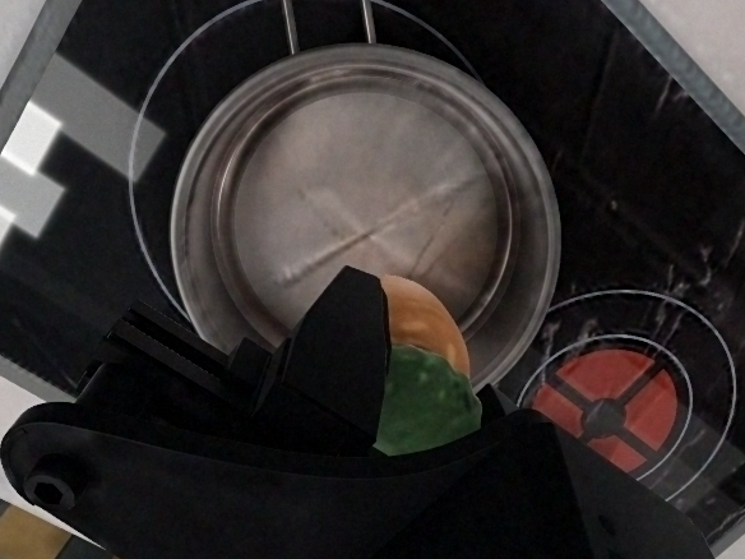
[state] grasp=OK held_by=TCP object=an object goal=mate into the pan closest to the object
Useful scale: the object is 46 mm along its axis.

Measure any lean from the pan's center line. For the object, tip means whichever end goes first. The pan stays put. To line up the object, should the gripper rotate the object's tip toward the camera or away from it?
Rotate the tip 2° toward the camera.
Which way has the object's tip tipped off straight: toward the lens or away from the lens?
Away from the lens, by 2°.
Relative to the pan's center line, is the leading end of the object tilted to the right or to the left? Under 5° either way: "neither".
neither
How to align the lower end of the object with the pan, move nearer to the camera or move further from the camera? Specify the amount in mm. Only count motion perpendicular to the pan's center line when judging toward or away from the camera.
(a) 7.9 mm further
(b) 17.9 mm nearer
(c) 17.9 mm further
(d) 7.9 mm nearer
b
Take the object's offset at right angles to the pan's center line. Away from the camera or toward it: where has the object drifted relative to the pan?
Away from it
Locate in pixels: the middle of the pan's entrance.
(366, 261)
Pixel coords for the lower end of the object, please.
(382, 350)
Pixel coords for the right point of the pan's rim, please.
(545, 256)
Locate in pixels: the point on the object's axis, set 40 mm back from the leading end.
(401, 428)
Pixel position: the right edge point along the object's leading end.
(459, 345)
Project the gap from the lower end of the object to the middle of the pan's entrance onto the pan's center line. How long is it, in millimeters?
14.4 mm
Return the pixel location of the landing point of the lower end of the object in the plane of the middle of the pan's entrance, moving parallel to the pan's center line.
(380, 328)
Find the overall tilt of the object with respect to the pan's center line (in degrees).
4°
